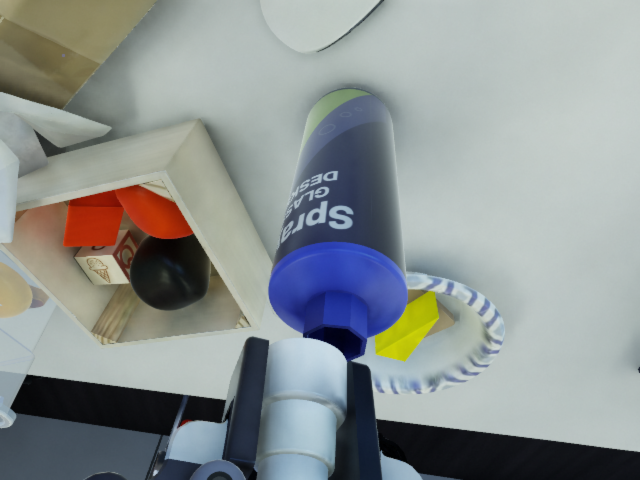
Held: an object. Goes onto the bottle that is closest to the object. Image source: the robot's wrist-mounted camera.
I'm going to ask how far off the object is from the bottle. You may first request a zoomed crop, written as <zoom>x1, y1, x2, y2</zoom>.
<zoom>210, 240, 450, 480</zoom>
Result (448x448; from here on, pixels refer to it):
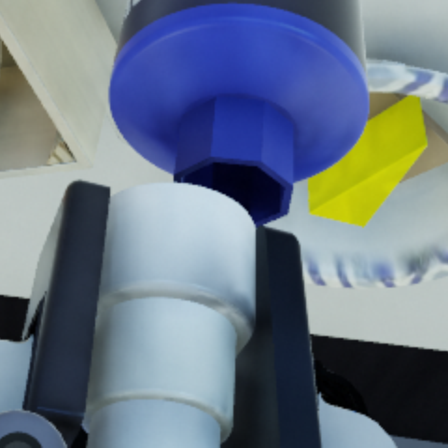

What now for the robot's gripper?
Tilt the object's rear end 2 deg left, pivoting on its leading end. Shift the object 9.4 mm right and 2.0 mm away from the camera. Then slide it straight on.

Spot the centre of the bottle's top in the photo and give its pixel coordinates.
(232, 195)

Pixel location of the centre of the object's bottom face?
(173, 231)

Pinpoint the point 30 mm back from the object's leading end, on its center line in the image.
(157, 420)

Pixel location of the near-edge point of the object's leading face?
(176, 180)

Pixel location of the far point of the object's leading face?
(171, 275)

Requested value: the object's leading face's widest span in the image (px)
165 px

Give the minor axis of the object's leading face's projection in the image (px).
94 px

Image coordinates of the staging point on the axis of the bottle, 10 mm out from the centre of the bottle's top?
(228, 245)

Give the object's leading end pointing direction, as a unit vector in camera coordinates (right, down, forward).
[0.04, -0.65, 0.76]

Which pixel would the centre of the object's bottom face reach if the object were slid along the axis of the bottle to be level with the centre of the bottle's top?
(179, 183)

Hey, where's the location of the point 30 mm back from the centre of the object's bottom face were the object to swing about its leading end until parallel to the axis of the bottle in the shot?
(149, 420)

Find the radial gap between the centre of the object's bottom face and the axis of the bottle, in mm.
9.6 mm
